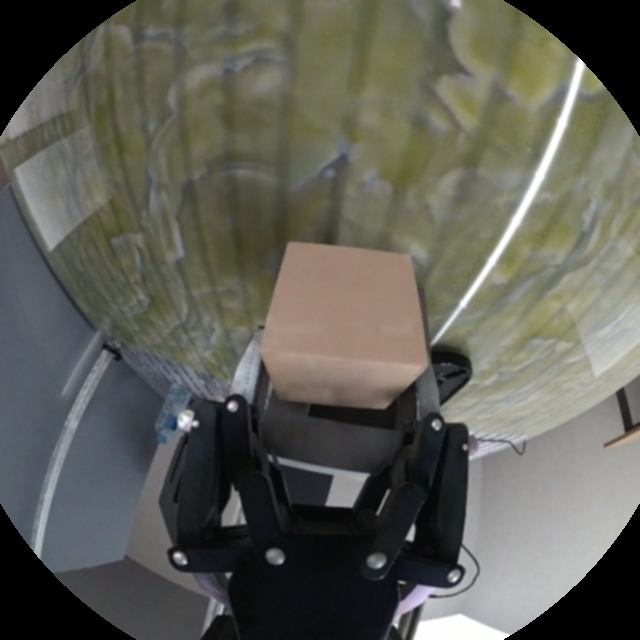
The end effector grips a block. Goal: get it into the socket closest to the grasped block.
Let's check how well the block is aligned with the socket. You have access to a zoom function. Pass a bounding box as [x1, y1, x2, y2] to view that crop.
[140, 160, 480, 500]
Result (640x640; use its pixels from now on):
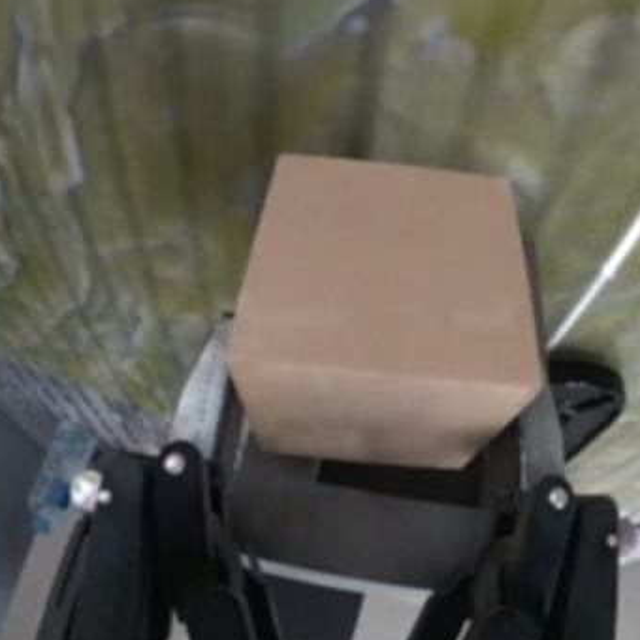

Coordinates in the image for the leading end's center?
(368, 372)

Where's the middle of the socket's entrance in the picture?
(425, 408)

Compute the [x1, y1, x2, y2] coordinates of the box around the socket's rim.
[309, 316, 515, 512]

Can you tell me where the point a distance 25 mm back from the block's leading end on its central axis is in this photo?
(376, 334)

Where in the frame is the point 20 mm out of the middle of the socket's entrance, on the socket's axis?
(440, 378)

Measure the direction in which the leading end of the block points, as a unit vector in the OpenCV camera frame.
[-0.04, 0.56, 0.83]

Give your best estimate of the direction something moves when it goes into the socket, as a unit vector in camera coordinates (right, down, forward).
[-0.05, 0.62, 0.78]

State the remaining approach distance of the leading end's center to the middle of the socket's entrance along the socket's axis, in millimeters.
4 mm

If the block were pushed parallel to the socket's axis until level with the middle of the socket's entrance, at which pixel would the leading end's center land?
(367, 379)

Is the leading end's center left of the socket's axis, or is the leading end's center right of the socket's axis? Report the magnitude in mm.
21 mm left

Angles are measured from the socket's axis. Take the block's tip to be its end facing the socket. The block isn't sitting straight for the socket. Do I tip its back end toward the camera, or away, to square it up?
Away

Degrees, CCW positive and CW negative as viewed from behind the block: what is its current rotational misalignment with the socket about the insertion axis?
6°

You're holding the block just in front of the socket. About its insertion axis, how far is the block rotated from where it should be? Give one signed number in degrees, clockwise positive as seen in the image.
-6°

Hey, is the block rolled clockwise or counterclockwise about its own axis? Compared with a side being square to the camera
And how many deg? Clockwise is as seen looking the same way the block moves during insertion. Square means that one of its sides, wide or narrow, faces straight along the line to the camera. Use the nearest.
7 degrees counterclockwise

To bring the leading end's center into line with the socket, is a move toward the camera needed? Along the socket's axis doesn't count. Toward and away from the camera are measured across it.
yes

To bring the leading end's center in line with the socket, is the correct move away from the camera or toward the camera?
toward
